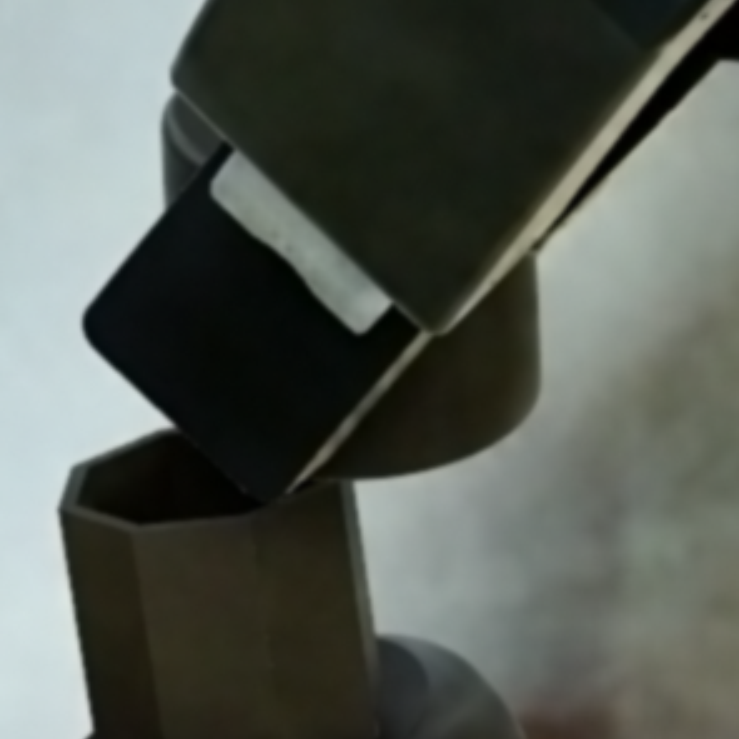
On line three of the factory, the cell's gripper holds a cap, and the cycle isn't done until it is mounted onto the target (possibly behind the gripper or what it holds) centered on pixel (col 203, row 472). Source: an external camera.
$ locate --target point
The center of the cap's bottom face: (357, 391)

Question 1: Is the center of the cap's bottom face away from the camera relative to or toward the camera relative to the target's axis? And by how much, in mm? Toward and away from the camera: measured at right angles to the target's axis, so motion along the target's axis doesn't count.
toward, 3.9 mm

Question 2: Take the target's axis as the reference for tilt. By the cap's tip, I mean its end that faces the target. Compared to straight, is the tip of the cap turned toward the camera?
No

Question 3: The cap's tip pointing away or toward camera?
away

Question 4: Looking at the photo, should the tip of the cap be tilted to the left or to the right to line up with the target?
To the right.

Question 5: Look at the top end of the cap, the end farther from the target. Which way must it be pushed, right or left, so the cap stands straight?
Left
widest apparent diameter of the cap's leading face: 368 px
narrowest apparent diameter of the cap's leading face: 176 px
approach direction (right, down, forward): [0.14, 0.95, 0.28]
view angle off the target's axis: 70°
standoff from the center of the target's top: 6.4 mm
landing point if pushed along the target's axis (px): (368, 464)
